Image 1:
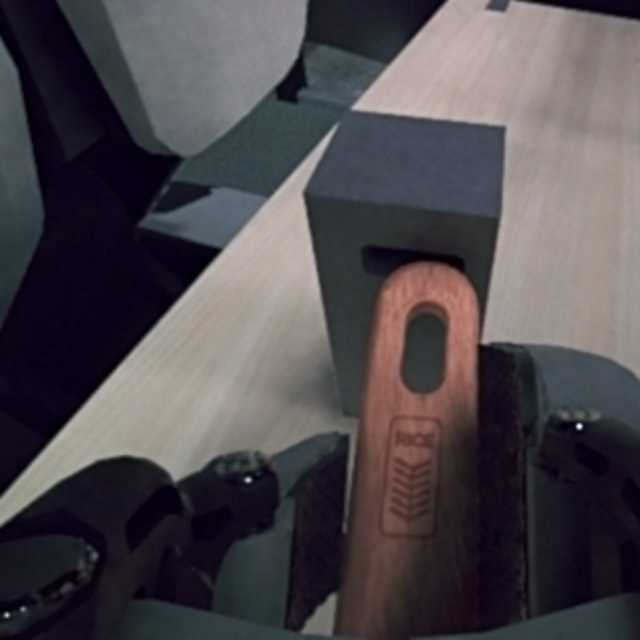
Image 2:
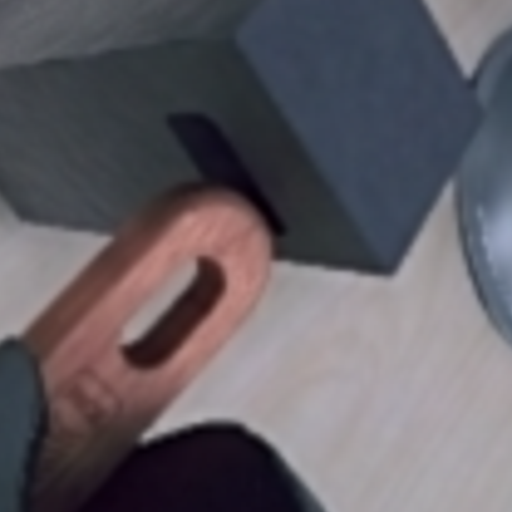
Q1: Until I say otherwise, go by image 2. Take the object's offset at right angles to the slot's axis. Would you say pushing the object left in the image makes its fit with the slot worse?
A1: No
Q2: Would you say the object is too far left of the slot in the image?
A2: No
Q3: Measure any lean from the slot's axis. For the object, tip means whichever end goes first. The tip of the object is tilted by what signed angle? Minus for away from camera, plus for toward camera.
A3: +17.1°
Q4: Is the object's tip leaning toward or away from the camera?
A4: It's leaning toward the camera.
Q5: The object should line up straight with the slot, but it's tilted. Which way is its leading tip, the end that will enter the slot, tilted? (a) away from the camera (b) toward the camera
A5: b
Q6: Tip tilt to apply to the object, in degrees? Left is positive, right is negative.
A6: +6.2°
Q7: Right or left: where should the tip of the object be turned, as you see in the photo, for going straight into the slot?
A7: left
